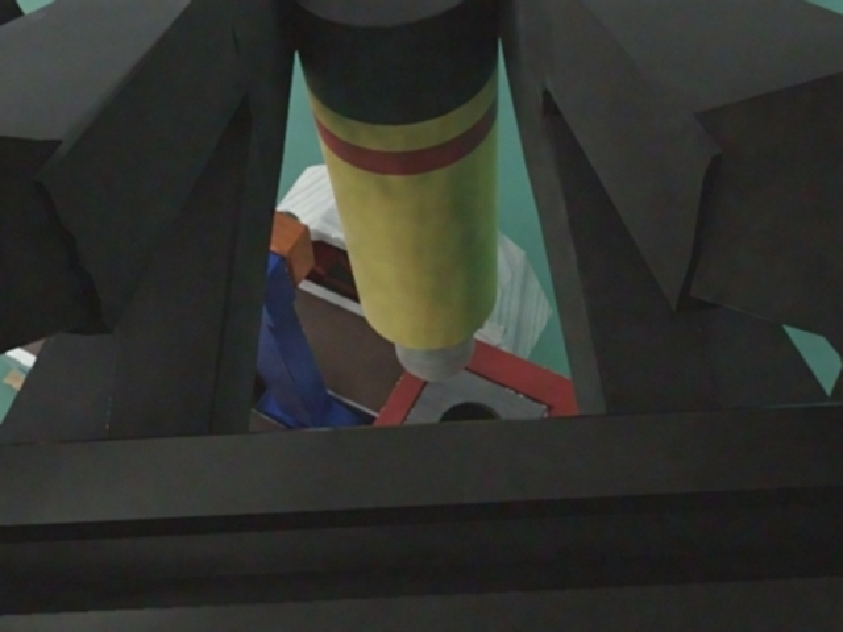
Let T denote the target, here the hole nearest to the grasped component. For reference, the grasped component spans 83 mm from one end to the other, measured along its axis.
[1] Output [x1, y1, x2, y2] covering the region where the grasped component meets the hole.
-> [250, 150, 660, 560]
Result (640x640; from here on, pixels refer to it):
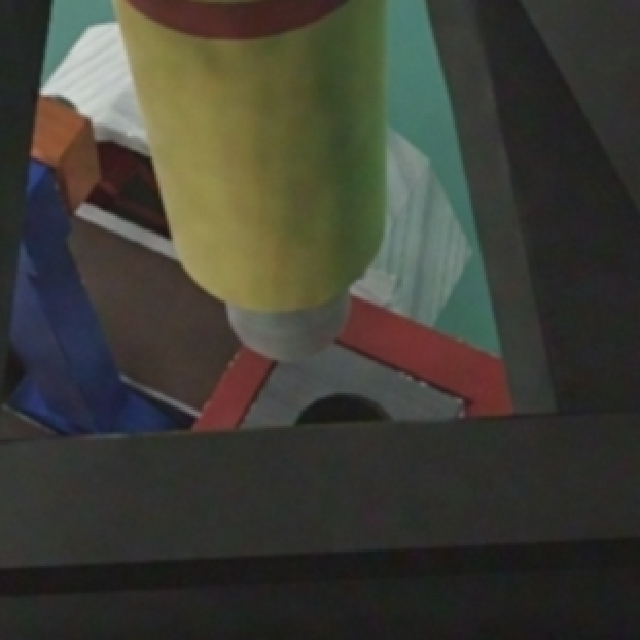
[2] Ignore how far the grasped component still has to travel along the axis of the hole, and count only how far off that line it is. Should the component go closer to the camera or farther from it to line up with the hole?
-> Closer
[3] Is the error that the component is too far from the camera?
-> Yes
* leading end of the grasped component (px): (290, 317)
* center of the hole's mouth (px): (344, 442)
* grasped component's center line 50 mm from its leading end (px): (255, 32)
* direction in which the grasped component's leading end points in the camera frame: [0.07, 0.51, 0.85]
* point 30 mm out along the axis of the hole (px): (339, 343)
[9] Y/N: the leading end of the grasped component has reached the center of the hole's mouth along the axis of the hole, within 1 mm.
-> no
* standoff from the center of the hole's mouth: 33.1 mm
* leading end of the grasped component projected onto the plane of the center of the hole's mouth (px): (304, 429)
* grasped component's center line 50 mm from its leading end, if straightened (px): (257, 39)
